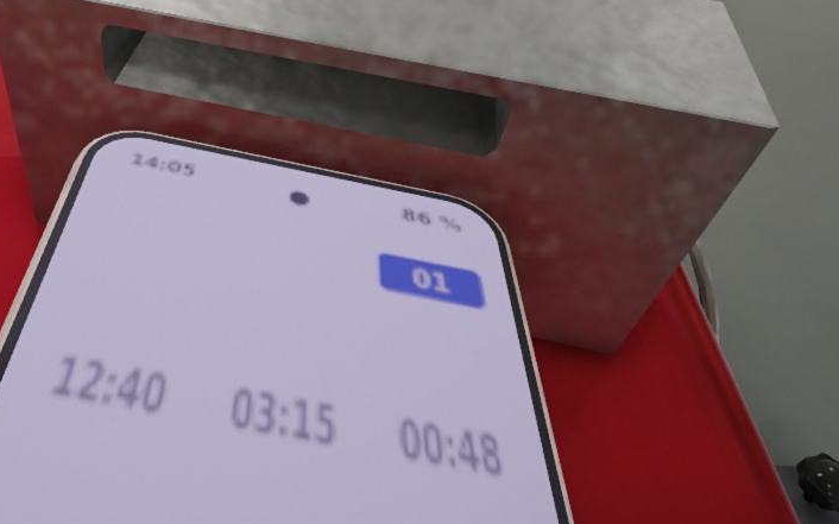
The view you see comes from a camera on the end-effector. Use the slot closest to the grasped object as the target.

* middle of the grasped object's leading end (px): (295, 178)
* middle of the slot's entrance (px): (296, 90)
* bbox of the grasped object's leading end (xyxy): [117, 122, 475, 230]
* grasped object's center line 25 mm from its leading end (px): (287, 279)
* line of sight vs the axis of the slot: 39°
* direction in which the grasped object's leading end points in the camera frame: [0.08, -0.64, 0.77]
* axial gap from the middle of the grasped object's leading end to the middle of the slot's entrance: 19.1 mm
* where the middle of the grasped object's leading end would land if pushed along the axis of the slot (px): (312, 117)
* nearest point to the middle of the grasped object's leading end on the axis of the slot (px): (277, 151)

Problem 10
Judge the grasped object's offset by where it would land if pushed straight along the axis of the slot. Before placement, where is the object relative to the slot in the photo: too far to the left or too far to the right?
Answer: It's too far to the right.

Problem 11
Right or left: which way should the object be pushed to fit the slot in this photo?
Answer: It should be pushed to the left.

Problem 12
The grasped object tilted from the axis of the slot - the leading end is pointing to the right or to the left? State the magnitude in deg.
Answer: left, 7°

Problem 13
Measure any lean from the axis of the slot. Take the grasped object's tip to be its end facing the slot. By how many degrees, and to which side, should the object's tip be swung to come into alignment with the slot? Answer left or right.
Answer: 7 degrees, right

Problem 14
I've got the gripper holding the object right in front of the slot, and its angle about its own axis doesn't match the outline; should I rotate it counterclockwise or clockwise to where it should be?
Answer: Rotate it 7° counterclockwise.

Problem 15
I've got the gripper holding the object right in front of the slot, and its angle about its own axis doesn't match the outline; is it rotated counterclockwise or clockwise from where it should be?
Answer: It's rotated 7° clockwise from where it should be.

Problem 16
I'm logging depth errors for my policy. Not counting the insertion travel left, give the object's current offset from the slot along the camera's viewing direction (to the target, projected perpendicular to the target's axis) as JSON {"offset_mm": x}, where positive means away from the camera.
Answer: {"offset_mm": 5.5}

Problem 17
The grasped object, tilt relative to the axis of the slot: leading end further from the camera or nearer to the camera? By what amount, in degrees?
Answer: further, 4°

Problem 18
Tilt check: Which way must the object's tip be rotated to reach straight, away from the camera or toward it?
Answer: The tip must be rotated 4° toward the camera.
